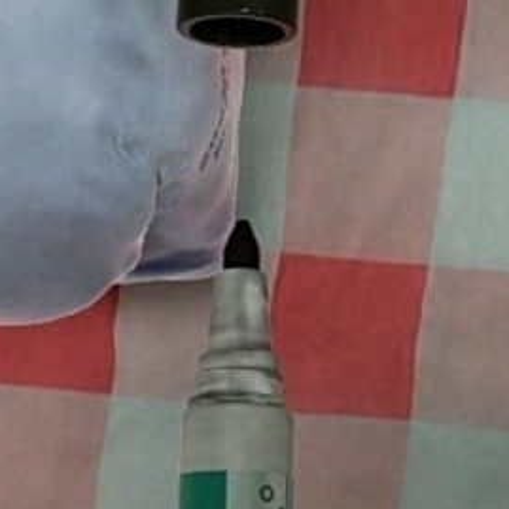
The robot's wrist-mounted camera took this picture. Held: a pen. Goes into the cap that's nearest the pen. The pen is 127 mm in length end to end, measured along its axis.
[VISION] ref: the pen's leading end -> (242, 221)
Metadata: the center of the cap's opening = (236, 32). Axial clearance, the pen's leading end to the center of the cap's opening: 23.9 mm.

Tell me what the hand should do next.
Tilt the pen's tail end 13° away from the camera, pivoting on its leading end. Shift the pen 2.0 mm left. Then guide it straight in.
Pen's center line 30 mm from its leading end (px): (237, 438)
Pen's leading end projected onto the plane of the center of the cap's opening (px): (251, 33)
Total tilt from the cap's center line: 13°
